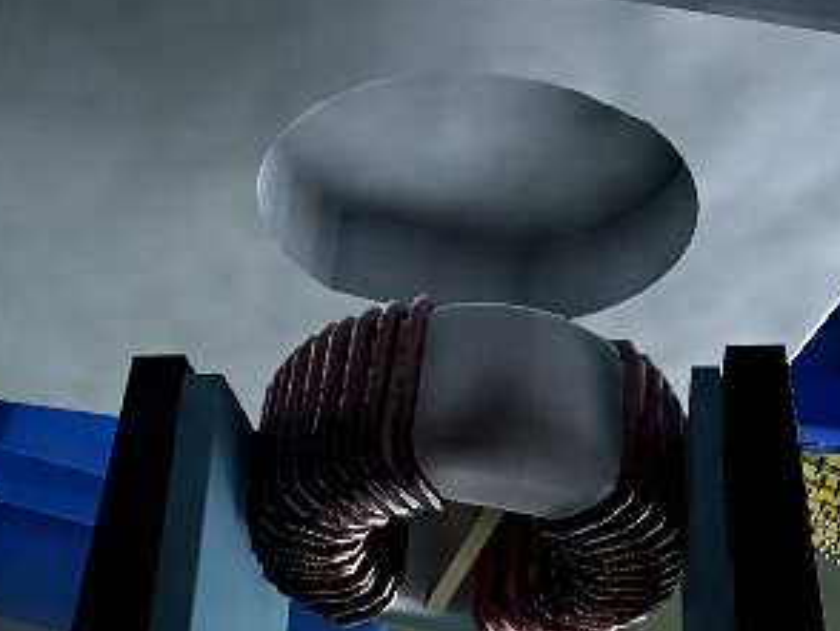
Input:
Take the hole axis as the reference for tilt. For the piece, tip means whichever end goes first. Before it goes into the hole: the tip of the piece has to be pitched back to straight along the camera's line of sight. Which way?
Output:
Toward the lens

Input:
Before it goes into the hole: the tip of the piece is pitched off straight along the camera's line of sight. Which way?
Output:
Away from the lens

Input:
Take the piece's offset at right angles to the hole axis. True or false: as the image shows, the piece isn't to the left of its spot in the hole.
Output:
True
